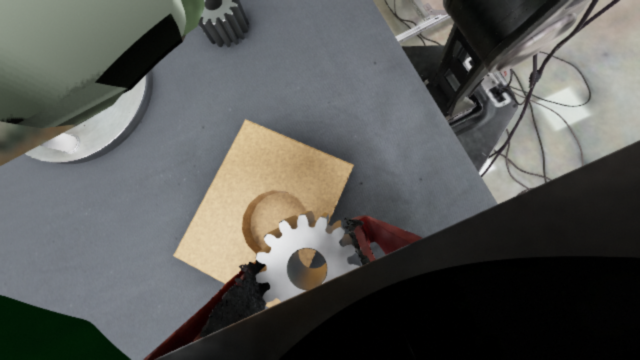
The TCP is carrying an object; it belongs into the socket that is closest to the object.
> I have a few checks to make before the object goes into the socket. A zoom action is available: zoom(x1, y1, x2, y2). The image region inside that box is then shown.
zoom(170, 80, 450, 360)
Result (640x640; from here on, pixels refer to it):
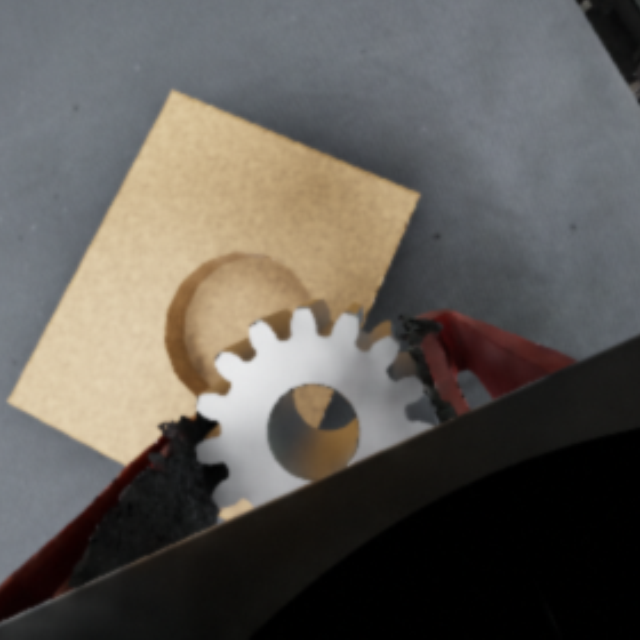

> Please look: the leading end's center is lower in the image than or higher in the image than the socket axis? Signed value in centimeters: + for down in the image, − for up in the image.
1.29

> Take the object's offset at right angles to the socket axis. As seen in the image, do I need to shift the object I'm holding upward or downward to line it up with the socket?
upward

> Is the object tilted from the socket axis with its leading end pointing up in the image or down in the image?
Up

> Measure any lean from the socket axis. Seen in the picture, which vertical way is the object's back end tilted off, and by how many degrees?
Down, 4.2°

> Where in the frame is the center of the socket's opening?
[240, 328]

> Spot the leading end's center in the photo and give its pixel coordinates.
[328, 394]

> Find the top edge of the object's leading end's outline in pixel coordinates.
[328, 298]

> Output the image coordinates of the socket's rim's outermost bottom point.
[237, 410]

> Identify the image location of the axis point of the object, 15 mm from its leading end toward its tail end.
[320, 414]

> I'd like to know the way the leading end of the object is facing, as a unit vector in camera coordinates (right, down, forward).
[0.07, 0.09, 0.99]

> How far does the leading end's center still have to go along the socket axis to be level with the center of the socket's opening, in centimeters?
3.21 cm

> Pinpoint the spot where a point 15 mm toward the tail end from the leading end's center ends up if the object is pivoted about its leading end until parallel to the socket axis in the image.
[321, 408]

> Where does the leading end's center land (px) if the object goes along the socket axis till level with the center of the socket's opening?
[338, 374]

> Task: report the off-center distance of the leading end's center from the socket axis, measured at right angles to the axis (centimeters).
3.19
